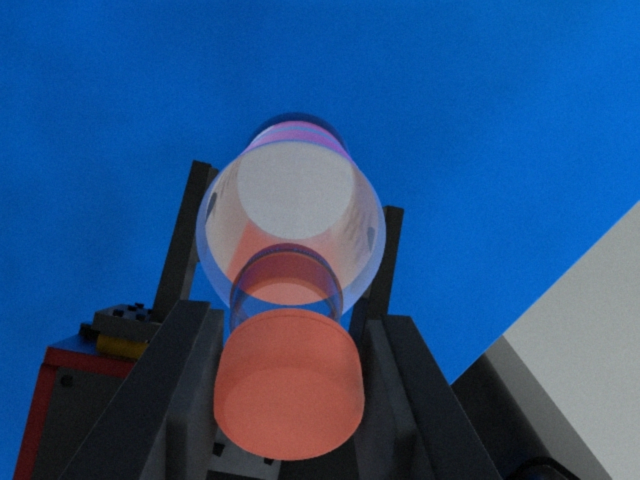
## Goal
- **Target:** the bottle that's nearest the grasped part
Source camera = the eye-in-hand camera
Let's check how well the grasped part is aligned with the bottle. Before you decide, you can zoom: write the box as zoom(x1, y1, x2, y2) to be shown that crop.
zoom(200, 230, 440, 470)
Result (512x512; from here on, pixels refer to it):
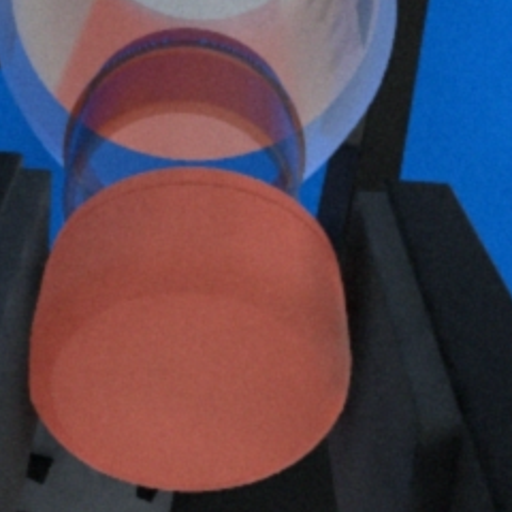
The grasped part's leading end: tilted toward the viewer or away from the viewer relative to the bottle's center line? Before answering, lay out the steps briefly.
If it were straight, the grasped part would be seen about 31° from end-on
It's seen about 43° from end-on
Its rear end leans 43 - 31 = 12° away from the viewer, so its leading end points toward the viewer
Answer: Toward
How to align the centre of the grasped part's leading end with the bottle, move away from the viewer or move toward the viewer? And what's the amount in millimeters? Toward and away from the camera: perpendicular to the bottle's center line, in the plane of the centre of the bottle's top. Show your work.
Leading end at (194, 279), bottle at (181, 211)
Gap along the axis ≈ 6.1 mm
Pushed straight on, it lands at (195, 249)
Its miss has a component of 37.4 px away from the viewer
Scale that way ≈ 8.39 px/mm
Offset = 37.4 / 8.39 = 4.5 mm
Answer: Toward, 4.5 mm
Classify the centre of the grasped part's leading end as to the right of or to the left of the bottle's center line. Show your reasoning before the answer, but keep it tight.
Leading end at (194, 279), bottle at (181, 211)
Gap along the axis ≈ 6.1 mm
Pushed straight on, it lands at (195, 249)
Its miss has a component of 15.7 px to the right
Scale that way ≈ 9.41 px/mm
Offset = 15.7 / 9.41 = 1.7 mm
Answer: Right
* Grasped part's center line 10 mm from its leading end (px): (189, 353)
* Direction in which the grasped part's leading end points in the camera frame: [-0.01, -0.49, 0.87]
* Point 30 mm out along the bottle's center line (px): (170, 388)
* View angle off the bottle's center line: 28°
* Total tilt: 11°
